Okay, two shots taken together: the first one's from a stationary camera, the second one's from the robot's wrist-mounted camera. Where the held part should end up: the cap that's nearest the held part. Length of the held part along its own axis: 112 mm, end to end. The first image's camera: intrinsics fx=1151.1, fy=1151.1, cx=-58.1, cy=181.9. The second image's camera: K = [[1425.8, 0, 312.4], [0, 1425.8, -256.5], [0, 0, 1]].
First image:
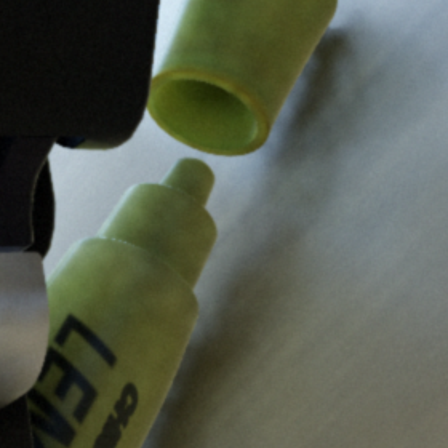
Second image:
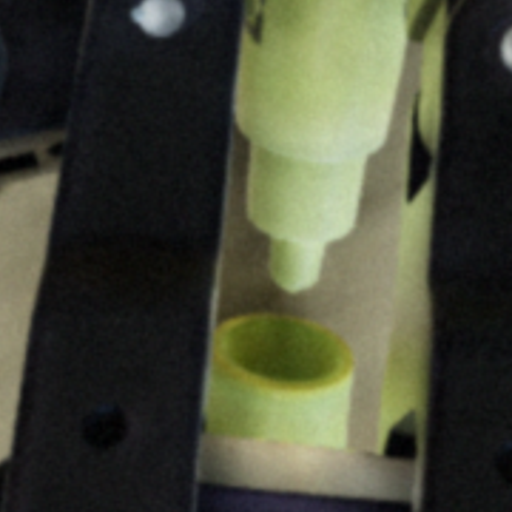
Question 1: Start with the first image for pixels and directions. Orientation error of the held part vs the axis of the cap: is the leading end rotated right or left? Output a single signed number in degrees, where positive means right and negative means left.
3.7
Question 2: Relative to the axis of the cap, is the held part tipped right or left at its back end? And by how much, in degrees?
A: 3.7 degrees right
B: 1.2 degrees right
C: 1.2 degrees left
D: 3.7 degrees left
D
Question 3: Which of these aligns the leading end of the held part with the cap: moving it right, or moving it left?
left
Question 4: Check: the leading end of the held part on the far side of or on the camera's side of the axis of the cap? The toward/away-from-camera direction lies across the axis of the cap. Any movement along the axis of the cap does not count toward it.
far side
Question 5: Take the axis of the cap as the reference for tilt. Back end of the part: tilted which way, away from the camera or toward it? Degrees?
Toward the camera, 2.7°
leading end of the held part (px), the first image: (201, 159)
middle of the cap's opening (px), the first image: (204, 115)
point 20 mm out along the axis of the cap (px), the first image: (141, 248)
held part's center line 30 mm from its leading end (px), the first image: (88, 361)
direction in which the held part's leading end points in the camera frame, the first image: [0.51, -0.73, 0.46]
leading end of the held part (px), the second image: (291, 292)
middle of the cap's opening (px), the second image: (282, 349)
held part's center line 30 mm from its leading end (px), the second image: (322, 31)
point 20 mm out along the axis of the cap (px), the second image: (307, 170)
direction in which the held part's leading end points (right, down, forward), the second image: [-0.11, 0.98, 0.16]
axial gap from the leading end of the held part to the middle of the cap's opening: 5.4 mm
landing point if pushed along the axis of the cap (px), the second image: (284, 339)
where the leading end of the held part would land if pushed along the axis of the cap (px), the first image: (217, 125)
